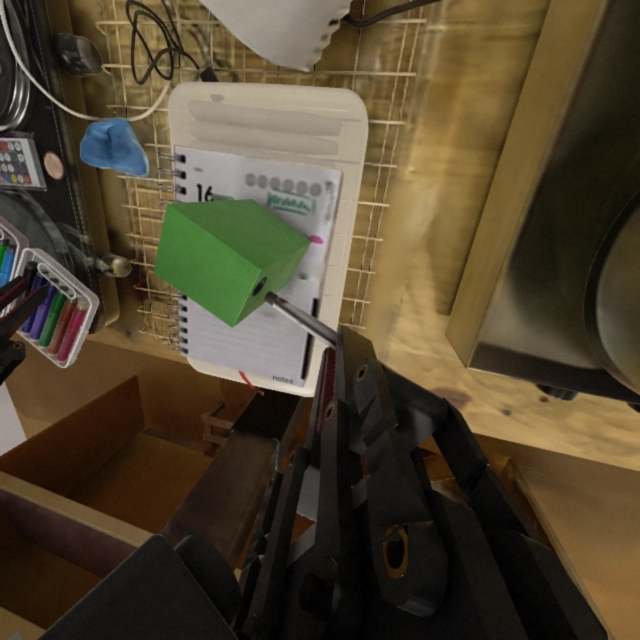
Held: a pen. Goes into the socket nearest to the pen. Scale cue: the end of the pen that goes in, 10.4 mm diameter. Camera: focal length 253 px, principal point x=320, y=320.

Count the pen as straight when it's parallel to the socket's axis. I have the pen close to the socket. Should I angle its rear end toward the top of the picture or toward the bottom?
Bottom
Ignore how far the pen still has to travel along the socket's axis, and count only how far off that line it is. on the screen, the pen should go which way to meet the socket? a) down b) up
b
